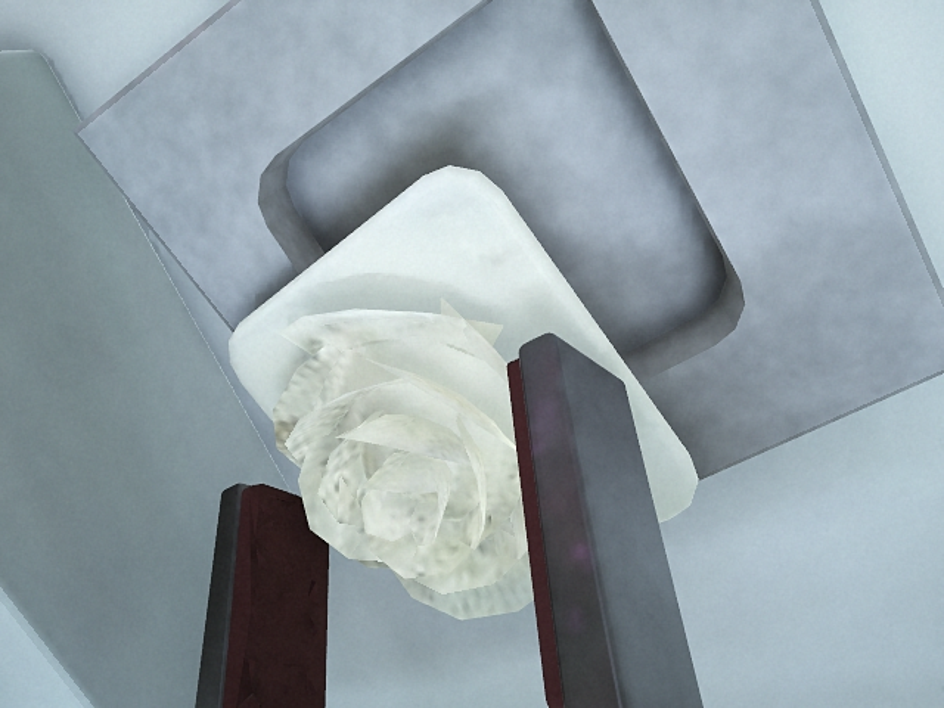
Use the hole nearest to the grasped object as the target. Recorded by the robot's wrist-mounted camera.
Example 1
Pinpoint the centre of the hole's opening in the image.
(492, 255)

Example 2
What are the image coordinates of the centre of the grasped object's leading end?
(445, 410)

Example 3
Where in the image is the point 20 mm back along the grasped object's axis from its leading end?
(398, 487)

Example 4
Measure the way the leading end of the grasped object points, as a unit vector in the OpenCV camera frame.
[0.31, -0.48, 0.82]

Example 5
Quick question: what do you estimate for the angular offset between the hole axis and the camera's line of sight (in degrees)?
17 deg

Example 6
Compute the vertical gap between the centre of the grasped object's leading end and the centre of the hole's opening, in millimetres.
14 mm

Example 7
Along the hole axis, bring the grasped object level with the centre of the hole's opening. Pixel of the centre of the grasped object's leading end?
(455, 374)

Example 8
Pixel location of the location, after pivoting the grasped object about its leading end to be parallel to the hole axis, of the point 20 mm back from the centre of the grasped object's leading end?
(426, 479)

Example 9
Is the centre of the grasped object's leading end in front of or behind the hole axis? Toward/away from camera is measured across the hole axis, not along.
Behind

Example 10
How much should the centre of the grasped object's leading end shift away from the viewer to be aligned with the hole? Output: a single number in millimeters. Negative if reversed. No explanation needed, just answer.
-23

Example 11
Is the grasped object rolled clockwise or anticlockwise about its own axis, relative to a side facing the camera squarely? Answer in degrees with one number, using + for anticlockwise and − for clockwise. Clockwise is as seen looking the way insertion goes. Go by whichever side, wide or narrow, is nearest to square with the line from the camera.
-25

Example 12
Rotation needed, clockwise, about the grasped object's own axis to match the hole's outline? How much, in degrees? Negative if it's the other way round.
4

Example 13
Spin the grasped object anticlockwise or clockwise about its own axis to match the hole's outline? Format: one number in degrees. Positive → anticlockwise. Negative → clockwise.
-4

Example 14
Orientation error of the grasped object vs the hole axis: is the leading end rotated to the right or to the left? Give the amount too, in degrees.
Right, 10 deg

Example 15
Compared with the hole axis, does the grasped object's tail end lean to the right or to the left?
Left

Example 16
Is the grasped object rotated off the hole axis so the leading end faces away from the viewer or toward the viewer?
Toward

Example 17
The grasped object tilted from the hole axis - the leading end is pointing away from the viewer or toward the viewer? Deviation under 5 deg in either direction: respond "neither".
Toward

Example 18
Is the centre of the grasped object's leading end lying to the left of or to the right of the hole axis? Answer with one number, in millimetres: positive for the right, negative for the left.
-1

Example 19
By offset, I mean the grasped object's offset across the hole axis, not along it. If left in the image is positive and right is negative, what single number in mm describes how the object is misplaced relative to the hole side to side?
+1 mm
